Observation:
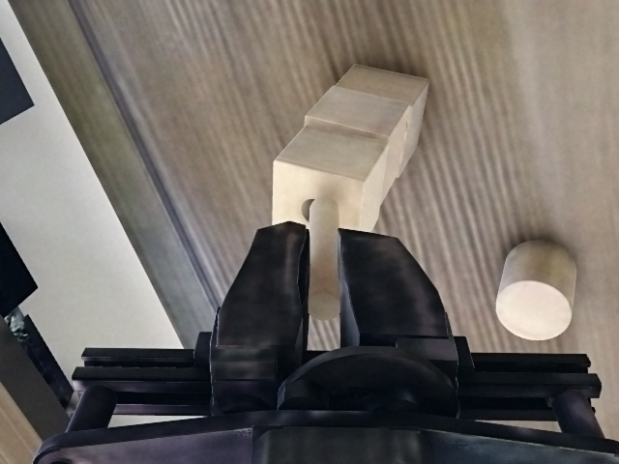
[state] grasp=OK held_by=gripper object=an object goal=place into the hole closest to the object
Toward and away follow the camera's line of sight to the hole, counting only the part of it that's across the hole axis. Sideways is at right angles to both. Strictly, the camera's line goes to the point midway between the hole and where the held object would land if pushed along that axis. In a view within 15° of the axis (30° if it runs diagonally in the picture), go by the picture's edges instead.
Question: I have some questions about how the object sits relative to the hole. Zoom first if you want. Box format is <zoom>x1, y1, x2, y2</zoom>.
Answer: <zoom>240, 150, 410, 320</zoom>
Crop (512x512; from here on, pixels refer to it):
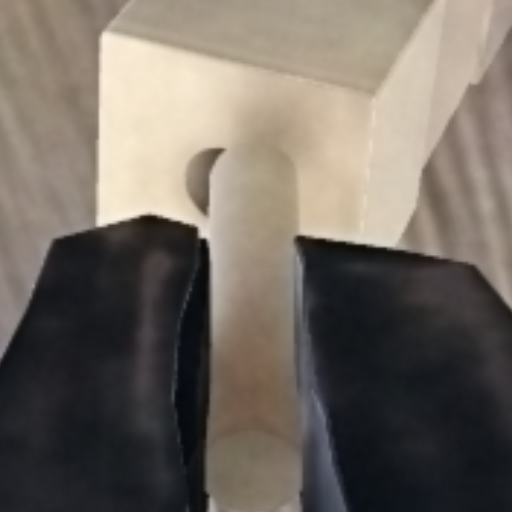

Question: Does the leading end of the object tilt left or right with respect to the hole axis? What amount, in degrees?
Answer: left, 16°

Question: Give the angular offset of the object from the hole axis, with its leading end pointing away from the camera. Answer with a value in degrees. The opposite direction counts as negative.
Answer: 12

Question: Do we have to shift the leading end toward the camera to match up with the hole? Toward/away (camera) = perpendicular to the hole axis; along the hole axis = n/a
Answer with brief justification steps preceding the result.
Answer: Leading end at (254, 177), hole at (227, 188)
Gap along the axis ≈ 5.6 mm
Pushed straight in, it lands at (273, 149)
Its miss has a component of 58.4 px toward the camera
Scale that way ≈ 7.86 px/mm
Offset = 58.4 / 7.86 = 7.4 mm
Answer: no

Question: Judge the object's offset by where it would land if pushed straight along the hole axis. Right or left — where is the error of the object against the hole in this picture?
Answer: Right
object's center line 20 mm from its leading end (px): (253, 289)
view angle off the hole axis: 38°
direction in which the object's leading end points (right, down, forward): [0.02, -0.53, 0.85]
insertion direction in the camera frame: [0.36, -0.53, 0.77]
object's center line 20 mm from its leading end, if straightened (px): (178, 288)
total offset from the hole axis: 7.6 mm
